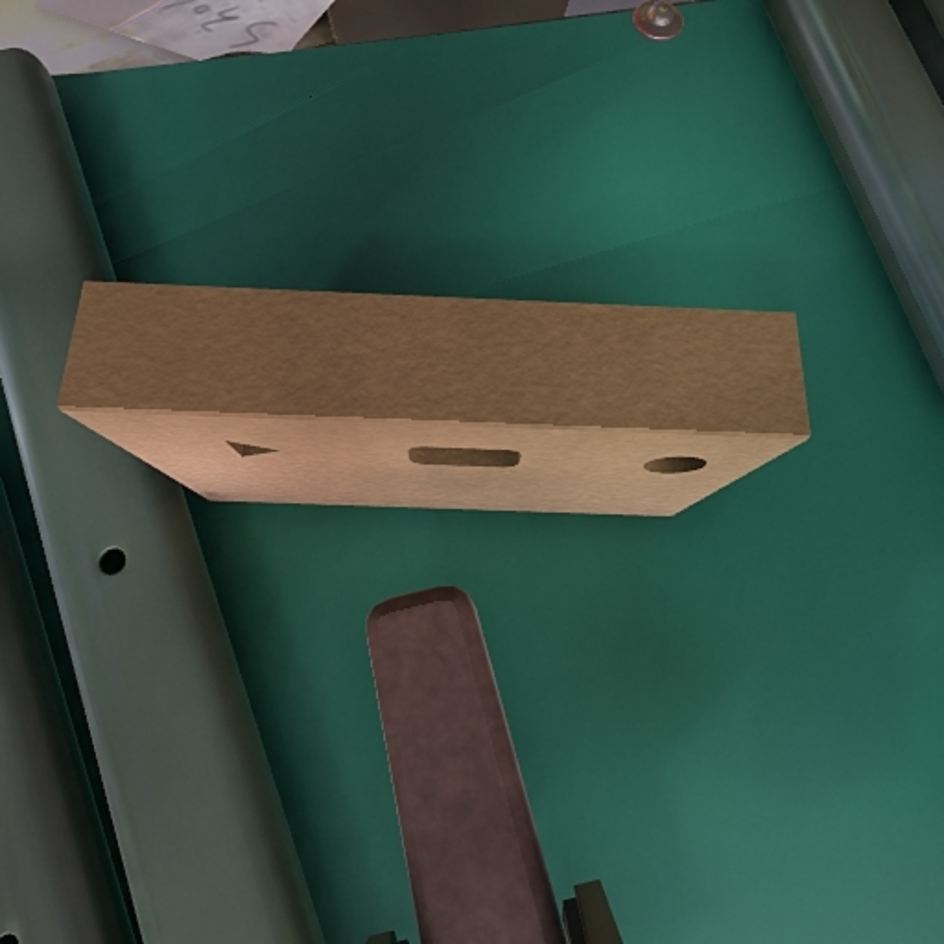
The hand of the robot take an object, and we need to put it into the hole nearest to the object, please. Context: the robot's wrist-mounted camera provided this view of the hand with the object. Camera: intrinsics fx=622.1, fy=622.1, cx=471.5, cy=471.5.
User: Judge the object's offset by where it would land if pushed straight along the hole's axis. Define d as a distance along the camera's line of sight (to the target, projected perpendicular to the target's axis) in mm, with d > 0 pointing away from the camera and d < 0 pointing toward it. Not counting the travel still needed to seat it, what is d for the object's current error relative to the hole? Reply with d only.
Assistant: 4.6
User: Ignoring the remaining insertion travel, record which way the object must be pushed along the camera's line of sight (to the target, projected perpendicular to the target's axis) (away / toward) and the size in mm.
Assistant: Toward, 4.6 mm
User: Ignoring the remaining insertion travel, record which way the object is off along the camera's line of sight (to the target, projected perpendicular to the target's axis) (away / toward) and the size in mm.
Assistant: Away, 4.6 mm
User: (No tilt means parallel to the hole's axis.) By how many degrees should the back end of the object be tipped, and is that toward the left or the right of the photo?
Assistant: 15°, toward the left.
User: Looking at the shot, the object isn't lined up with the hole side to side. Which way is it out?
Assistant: Left
